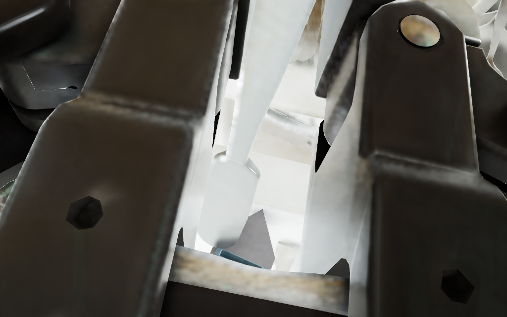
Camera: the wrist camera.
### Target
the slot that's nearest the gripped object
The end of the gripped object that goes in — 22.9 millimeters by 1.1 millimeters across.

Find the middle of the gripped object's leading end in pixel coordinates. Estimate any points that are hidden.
x=212, y=245
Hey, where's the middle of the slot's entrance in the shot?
x=240, y=261
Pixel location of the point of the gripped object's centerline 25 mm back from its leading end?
x=217, y=230
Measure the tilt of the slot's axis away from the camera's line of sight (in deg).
18
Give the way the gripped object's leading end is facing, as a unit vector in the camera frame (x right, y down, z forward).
[-0.18, 0.49, 0.85]
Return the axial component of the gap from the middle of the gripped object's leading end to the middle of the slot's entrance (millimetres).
5.8
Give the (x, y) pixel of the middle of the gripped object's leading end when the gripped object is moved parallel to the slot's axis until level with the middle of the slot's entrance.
x=211, y=248
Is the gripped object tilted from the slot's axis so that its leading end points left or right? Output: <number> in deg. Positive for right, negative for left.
0
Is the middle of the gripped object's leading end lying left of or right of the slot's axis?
left
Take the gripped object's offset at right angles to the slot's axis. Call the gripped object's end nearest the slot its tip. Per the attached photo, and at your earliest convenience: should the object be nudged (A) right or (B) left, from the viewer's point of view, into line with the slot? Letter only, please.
A
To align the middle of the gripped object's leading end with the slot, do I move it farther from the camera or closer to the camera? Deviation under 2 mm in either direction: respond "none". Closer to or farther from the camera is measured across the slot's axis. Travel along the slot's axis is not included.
none
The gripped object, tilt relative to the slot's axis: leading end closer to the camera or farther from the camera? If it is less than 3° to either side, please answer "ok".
ok
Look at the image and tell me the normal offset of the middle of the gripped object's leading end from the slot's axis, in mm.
18.0
